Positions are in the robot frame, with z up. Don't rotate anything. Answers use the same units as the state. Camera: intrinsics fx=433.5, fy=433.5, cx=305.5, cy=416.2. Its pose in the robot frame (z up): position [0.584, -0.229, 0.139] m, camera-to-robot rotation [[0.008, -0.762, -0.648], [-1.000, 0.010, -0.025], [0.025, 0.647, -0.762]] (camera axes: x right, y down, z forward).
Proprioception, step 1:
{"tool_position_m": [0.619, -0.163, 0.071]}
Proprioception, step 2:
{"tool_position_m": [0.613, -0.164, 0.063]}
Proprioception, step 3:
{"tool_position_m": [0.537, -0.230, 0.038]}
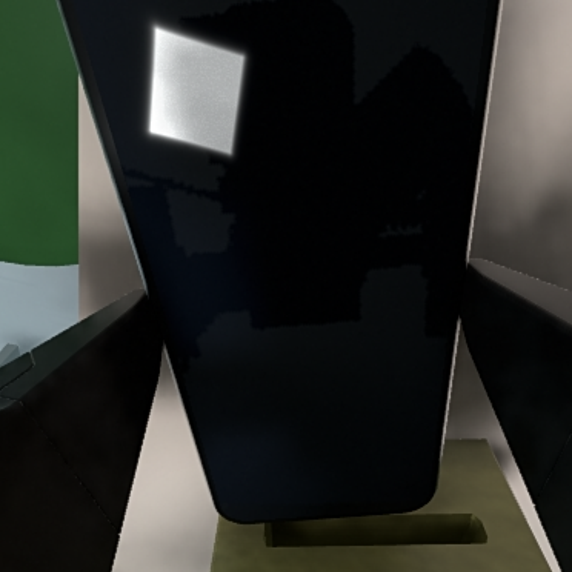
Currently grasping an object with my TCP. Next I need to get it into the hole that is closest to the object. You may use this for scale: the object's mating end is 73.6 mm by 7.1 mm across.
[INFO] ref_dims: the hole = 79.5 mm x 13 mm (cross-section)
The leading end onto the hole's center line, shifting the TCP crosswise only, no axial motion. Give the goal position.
[0.537, -0.248, 0.038]
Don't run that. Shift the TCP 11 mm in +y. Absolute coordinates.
[0.537, -0.219, 0.038]
